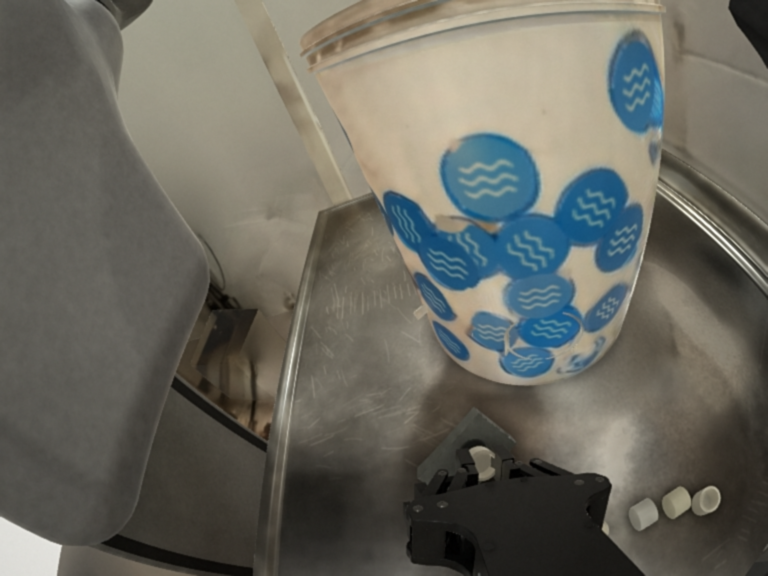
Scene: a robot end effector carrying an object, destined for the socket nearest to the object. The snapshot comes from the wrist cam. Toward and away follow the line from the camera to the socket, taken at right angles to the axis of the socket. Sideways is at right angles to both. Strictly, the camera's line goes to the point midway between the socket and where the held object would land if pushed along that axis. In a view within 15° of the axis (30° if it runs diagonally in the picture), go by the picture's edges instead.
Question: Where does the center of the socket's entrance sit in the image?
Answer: [473, 452]
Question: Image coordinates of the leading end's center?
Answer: [477, 460]
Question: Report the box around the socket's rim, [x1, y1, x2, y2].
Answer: [459, 439, 488, 465]
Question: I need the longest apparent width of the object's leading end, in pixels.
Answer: 31 px
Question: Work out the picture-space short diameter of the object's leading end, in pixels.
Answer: 28 px
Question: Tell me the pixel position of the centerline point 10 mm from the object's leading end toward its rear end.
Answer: [481, 464]
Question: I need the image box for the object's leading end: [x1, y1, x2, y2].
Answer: [462, 446, 492, 475]
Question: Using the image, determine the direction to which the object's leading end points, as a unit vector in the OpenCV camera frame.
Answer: [0.05, 0.30, 0.95]
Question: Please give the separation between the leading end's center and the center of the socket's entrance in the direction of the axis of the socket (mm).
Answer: 15 mm
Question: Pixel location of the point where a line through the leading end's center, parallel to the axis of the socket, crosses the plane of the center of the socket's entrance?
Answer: [474, 452]
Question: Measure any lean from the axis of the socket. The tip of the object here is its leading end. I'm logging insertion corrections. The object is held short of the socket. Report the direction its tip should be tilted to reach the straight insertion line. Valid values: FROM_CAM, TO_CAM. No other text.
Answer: TO_CAM
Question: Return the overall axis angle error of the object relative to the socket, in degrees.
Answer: 11.1°
